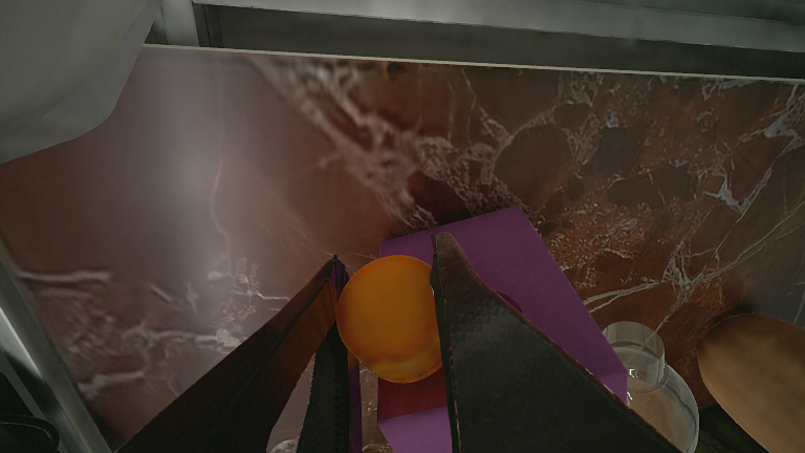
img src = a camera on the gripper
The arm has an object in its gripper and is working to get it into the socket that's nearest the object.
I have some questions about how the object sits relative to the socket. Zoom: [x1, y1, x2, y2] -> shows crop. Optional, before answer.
[180, 93, 540, 453]
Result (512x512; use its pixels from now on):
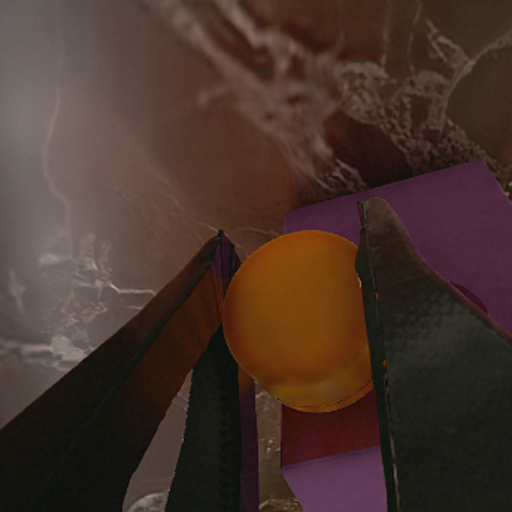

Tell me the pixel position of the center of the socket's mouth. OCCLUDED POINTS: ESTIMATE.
(415, 330)

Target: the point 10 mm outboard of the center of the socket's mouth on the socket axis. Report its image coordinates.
(406, 298)

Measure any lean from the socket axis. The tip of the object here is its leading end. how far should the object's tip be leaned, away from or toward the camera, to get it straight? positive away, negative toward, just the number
-19°

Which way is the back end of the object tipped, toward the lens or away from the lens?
Toward the lens

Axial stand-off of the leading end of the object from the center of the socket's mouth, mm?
9.3 mm

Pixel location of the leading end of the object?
(321, 333)

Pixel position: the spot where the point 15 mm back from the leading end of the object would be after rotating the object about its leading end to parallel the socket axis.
(298, 280)

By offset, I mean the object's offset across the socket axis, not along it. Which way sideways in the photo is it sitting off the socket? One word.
left

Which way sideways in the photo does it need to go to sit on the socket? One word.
right

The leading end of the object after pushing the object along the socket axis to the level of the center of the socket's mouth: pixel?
(333, 362)

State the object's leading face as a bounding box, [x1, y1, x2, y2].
[251, 266, 396, 412]

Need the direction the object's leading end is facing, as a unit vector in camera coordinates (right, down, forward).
[0.26, 0.58, 0.77]

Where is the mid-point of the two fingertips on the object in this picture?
(303, 247)

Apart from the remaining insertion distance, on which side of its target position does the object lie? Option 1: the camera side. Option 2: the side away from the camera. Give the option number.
1

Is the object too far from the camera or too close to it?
Too close to the camera, by 0.9 mm.

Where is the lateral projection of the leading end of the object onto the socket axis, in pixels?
(406, 300)
